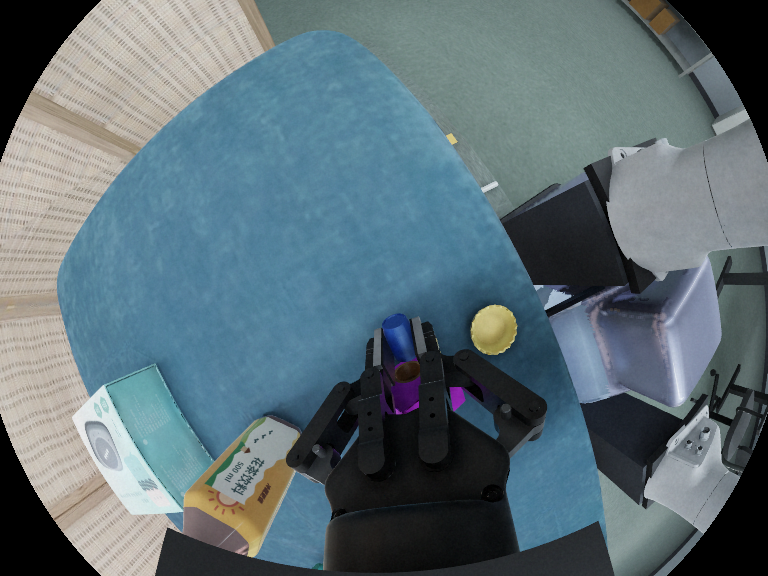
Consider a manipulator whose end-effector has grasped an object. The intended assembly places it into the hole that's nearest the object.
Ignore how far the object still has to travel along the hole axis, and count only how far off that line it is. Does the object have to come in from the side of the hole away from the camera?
No
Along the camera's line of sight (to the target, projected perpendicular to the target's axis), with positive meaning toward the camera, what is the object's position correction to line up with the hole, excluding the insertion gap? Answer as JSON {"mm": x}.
{"mm": -4.1}
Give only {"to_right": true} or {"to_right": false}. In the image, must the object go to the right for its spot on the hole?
{"to_right": false}
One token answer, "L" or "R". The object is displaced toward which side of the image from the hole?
R
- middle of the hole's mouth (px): (408, 371)
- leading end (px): (407, 352)
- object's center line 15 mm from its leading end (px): (400, 336)
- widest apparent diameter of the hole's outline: 27 px
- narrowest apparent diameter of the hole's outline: 16 px
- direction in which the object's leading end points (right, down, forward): [0.35, 0.84, 0.42]
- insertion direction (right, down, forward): [0.36, 0.87, 0.33]
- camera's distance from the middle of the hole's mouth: 21.3 cm
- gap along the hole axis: 18.8 mm
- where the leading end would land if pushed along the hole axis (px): (415, 371)
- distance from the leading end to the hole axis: 6.5 mm
